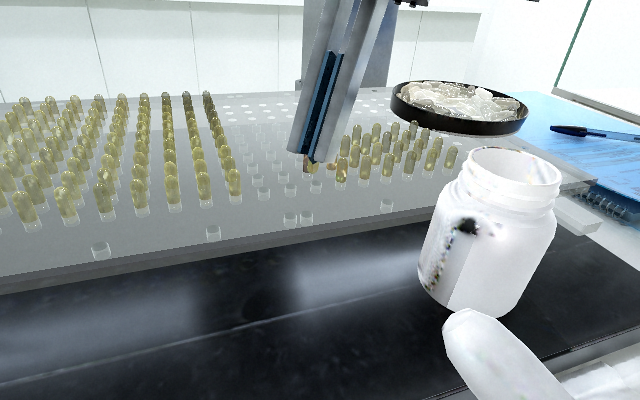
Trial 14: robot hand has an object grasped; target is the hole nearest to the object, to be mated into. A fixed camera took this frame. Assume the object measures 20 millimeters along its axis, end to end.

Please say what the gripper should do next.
Tilt the object's rear end 7° to the left and 6° nearer to the camera, pivoting on its lower end. Move the object 3.0 mm to the right. Then slide it straight in.
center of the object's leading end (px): (311, 173)
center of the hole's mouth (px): (316, 183)
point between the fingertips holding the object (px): (311, 155)
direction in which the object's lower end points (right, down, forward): [-0.19, 0.88, 0.44]
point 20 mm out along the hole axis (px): (318, 151)
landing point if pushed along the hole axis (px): (311, 183)
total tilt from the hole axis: 9°
